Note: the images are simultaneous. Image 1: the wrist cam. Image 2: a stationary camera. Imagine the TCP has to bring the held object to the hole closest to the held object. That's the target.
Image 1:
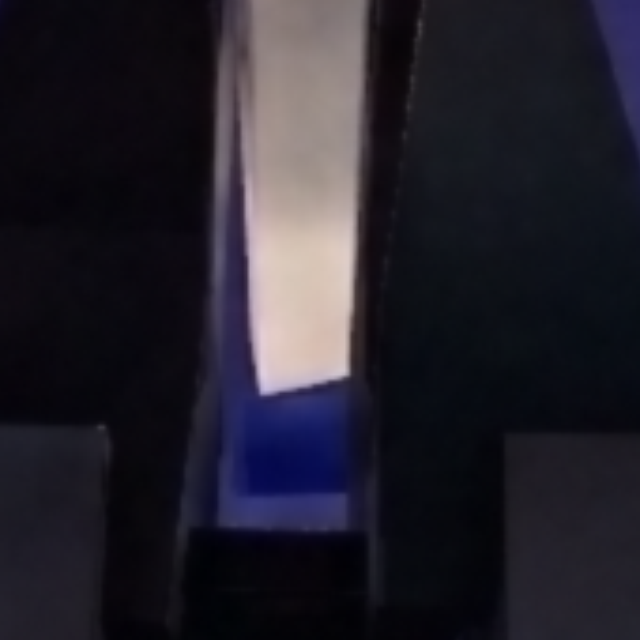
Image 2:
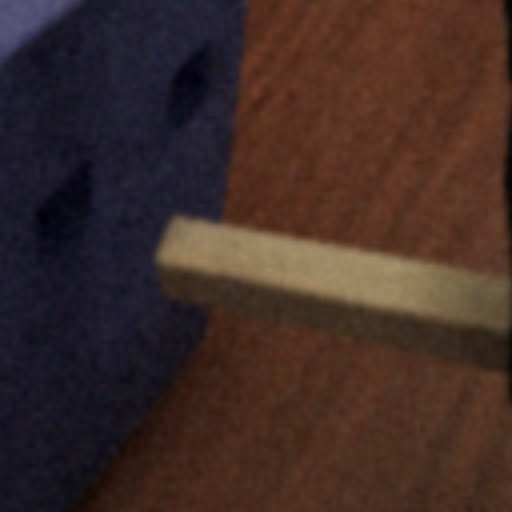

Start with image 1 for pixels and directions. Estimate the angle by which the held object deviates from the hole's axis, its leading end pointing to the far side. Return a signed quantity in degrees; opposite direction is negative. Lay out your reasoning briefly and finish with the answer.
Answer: If it were straight, the held object would be seen about 37° from end-on
It's seen about 22° from end-on
Its rear end leans 37 - 22 = 15° to the near side, so its leading end points to the far side
So: 15
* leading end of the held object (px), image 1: (299,360)
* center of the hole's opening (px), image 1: (300,445)
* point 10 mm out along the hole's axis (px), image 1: (298,378)
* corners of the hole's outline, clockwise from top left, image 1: (230,398), (368,395), (372,492), (229,496)
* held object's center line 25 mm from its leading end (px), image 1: (295,229)
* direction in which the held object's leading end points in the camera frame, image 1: [-0.04, 0.40, 0.91]
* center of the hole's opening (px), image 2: (65,215)
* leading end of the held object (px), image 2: (162,255)
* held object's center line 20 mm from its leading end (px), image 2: (330,285)
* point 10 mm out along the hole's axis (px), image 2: (141,246)
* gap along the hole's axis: 12.8 mm
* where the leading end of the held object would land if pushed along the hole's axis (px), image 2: (65,215)
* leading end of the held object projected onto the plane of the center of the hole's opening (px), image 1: (301,445)
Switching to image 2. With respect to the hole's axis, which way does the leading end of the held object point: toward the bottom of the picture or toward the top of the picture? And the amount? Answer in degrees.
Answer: 10° down
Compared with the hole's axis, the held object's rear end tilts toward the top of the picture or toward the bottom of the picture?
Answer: up
